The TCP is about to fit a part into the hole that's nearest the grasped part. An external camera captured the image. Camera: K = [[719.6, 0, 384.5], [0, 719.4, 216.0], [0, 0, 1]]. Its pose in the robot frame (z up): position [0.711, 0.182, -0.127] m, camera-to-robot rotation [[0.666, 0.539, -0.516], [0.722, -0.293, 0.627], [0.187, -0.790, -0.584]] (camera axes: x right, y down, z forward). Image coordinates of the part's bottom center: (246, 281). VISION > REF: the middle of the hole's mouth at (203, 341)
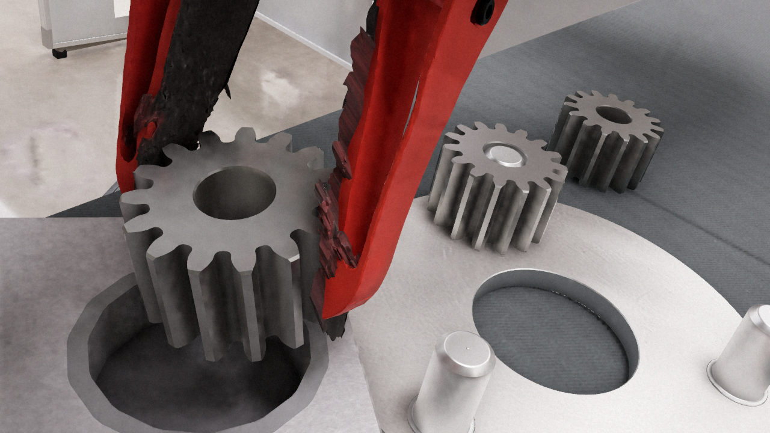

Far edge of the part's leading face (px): (248, 214)
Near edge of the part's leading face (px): (243, 364)
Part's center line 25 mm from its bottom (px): (235, 194)
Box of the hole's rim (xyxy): [88, 270, 310, 431]
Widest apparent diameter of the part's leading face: 201 px
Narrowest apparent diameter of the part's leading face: 148 px
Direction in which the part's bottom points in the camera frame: [-0.05, 0.73, 0.68]
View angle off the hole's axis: 43 deg
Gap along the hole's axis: 7.3 mm
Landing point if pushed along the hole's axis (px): (243, 306)
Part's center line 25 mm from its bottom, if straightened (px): (255, 186)
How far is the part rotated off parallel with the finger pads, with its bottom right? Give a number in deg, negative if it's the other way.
0
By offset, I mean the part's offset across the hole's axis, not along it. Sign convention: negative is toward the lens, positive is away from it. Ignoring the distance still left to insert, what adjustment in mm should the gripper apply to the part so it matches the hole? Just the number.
-11.0
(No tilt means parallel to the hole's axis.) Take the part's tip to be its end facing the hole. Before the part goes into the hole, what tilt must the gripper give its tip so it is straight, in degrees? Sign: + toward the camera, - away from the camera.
+6°
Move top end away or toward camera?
away
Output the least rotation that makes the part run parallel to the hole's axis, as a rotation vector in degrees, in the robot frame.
[-10, 1, 0]
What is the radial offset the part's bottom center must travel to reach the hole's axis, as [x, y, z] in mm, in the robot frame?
[4.4, -12.7, 0.0]
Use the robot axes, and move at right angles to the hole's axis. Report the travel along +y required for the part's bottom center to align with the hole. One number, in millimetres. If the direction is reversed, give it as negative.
-12.7
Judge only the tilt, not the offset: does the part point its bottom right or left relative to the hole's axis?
Right
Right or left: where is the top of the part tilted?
left
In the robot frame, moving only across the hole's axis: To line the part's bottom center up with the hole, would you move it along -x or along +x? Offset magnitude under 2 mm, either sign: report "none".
+x
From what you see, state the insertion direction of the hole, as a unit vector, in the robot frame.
[0.00, 0.00, -1.00]
